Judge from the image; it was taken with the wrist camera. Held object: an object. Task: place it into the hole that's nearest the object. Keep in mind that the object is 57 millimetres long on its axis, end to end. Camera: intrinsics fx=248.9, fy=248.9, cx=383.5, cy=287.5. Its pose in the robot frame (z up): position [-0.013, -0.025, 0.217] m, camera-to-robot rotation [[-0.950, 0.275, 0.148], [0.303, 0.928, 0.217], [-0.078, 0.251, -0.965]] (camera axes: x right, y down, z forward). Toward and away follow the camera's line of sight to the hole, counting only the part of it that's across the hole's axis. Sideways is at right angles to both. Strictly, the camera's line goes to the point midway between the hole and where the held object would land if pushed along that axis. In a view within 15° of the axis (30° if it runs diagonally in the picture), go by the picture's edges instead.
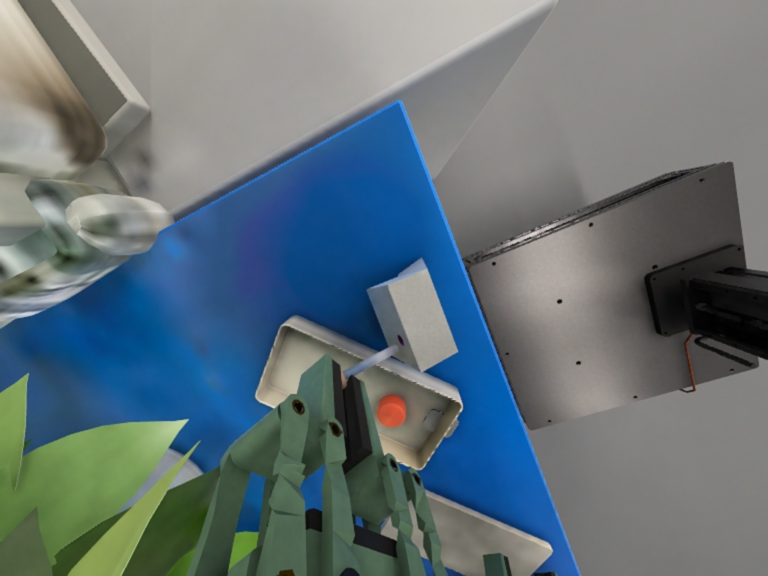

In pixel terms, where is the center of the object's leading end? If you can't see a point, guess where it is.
(397, 347)
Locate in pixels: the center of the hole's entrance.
(400, 340)
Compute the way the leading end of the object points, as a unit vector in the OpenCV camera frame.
[0.88, -0.37, 0.31]
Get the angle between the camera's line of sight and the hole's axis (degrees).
73°
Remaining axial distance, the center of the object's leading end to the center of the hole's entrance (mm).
1.8 mm
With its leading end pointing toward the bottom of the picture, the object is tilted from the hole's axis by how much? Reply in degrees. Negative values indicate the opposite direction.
0
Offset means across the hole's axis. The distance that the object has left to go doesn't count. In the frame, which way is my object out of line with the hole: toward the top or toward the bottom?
bottom
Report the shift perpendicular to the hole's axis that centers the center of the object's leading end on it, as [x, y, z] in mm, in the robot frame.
[-3.1, -7.3, 6.0]
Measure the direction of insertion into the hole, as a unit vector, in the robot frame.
[-0.89, 0.00, -0.46]
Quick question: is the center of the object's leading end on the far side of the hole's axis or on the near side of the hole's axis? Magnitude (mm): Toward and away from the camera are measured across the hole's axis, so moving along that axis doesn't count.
Can't tell exactly from this view: somewhere between 7.0 mm to the far side and 17.0 mm to the far side. I'd look again from closer, or from another side.
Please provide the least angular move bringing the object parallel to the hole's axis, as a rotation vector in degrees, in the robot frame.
[0, 0, -1]
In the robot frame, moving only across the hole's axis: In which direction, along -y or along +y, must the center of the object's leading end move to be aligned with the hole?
-y
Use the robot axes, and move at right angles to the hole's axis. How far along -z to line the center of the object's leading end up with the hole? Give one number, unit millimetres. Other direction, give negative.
-6.0
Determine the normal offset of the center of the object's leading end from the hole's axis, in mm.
9.9 mm
